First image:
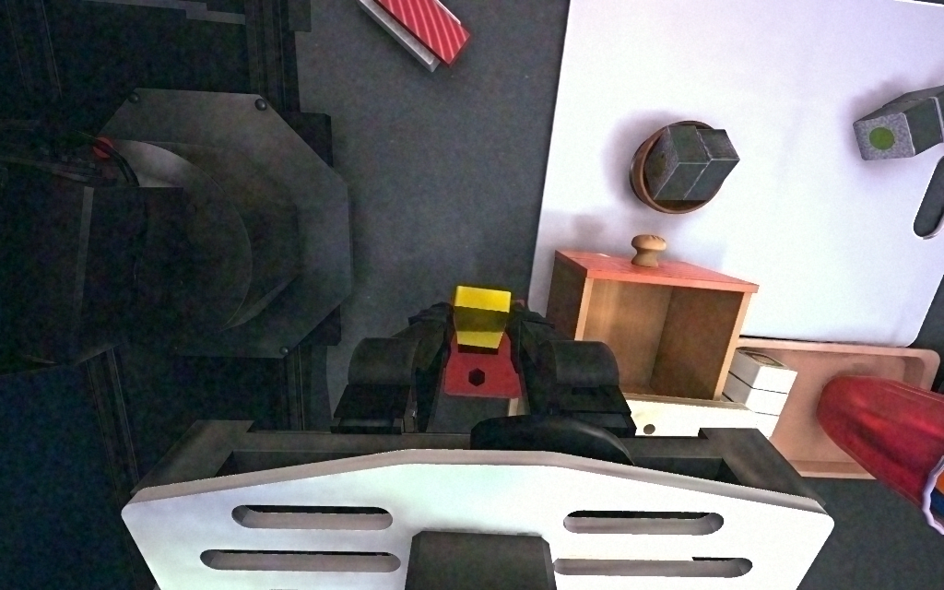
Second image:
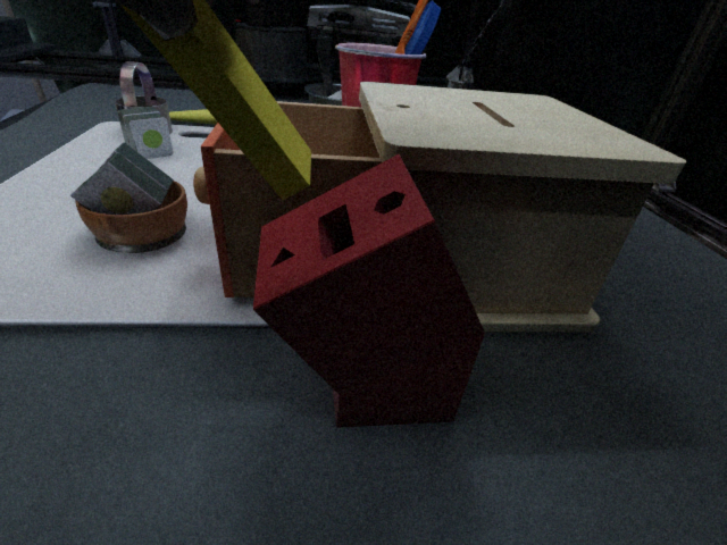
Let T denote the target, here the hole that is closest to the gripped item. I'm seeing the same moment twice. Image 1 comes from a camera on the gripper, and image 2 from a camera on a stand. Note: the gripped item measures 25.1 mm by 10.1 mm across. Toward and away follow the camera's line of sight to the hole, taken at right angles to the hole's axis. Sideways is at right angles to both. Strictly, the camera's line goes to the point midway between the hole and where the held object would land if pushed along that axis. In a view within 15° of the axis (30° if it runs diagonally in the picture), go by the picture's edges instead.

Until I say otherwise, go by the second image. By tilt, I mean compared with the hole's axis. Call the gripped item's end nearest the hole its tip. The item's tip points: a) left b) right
b
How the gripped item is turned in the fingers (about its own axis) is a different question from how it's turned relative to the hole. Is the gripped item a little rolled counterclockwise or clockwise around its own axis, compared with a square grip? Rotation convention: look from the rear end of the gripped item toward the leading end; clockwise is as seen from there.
clockwise
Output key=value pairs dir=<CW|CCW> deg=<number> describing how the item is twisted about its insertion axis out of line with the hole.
dir=CW deg=3.8
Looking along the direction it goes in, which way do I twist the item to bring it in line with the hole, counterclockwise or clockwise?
Twist it 3.8° counterclockwise.
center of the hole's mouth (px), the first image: (478, 344)
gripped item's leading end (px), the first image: (478, 338)
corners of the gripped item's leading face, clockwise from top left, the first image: (459, 328), (499, 333), (497, 348), (457, 343)
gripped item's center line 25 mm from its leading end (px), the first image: (479, 328)
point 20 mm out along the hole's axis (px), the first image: (478, 339)
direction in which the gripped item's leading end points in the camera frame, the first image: [-0.01, 0.34, 0.94]
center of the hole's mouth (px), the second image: (334, 230)
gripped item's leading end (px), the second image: (298, 175)
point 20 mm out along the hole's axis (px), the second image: (305, 186)
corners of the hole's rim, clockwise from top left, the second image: (317, 218), (345, 203), (354, 244), (321, 260)
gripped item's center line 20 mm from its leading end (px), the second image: (258, 122)
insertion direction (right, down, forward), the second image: [0.44, 0.66, 0.61]
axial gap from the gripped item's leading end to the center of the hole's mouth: 24.3 mm
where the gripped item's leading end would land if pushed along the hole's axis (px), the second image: (335, 230)
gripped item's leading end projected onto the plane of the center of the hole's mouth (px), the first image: (478, 344)
